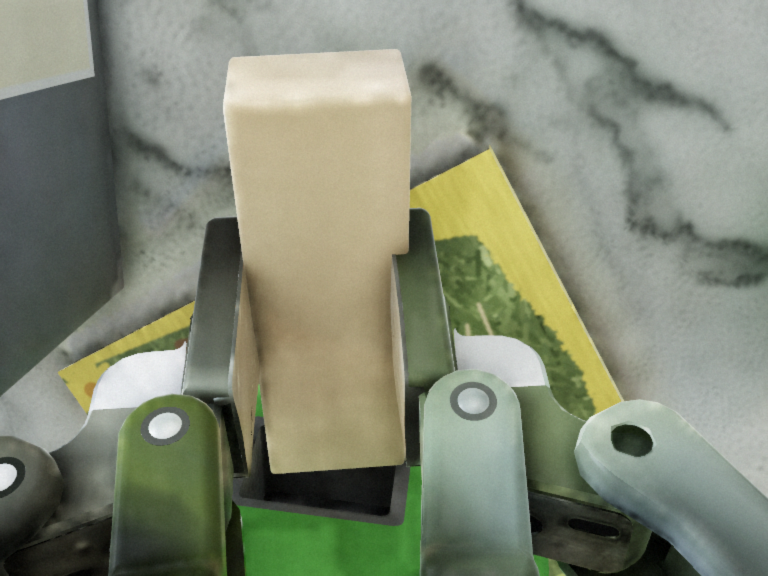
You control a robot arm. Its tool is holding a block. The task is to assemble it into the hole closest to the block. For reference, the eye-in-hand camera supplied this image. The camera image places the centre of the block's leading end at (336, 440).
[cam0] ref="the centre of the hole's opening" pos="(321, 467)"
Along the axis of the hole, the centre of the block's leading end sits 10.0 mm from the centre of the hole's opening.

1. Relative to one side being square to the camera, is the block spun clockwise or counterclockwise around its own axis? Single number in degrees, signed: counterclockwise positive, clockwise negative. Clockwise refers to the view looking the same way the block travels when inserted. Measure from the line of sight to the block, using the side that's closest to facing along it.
-2
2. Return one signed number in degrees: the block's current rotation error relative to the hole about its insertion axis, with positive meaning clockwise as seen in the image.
-12
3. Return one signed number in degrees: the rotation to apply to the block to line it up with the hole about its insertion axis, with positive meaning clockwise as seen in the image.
12
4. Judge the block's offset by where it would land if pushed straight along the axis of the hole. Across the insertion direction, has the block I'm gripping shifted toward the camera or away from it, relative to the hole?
It has shifted toward the camera.
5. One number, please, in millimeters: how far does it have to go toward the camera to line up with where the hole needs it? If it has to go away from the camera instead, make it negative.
-1.8 mm
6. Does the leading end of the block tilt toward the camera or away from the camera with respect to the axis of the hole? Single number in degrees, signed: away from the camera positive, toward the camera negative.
+1
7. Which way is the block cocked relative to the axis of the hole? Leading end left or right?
Right
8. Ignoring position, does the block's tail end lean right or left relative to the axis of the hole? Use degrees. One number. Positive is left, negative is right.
+4
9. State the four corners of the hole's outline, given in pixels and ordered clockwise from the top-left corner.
(261, 423), (400, 440), (388, 516), (236, 496)
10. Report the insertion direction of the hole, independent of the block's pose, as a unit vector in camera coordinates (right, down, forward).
[-0.04, 0.79, 0.61]
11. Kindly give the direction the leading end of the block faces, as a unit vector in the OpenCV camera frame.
[0.03, 0.78, 0.63]
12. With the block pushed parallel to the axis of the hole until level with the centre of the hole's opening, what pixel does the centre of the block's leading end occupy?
(336, 474)
